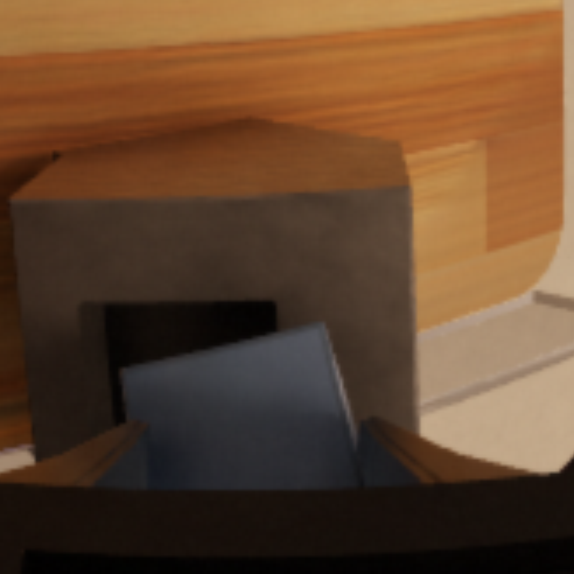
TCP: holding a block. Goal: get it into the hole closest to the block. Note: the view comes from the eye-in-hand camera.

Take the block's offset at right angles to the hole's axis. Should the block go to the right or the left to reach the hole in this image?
The left

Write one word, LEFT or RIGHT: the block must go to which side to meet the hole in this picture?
LEFT

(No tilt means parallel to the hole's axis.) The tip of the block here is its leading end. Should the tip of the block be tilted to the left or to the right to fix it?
The tip should be tilted to the right.

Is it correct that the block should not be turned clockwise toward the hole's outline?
No

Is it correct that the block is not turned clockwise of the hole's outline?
Yes
